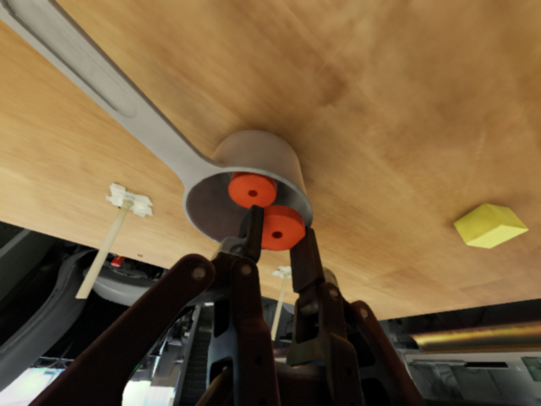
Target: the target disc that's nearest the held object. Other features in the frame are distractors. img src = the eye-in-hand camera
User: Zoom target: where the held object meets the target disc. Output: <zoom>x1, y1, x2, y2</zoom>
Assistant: <zoom>200, 140, 360, 300</zoom>
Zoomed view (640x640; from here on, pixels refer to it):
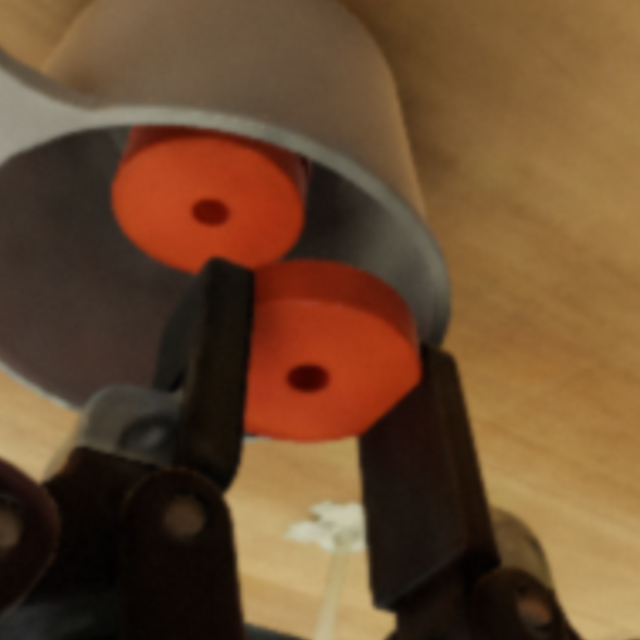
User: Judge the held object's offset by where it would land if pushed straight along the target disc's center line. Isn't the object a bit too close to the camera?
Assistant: No
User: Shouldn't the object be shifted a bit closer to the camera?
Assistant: Yes
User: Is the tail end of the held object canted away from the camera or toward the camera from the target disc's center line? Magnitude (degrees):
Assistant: Toward, 4°
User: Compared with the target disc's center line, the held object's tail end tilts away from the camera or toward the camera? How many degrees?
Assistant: Toward, 4°
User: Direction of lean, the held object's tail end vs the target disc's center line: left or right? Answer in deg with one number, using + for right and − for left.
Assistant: 1
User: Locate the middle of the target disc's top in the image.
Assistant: (208, 214)
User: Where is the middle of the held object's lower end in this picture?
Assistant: (306, 334)
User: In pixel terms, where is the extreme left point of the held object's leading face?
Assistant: (198, 324)
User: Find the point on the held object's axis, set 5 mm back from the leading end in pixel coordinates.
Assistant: (306, 356)
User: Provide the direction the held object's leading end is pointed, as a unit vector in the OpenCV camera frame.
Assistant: [0.03, -0.68, 0.73]
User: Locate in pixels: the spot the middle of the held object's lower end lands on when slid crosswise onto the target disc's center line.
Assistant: (189, 316)
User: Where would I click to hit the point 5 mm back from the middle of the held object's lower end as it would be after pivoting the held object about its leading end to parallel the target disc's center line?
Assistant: (305, 358)
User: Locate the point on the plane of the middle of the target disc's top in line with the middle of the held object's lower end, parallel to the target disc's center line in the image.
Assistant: (310, 232)
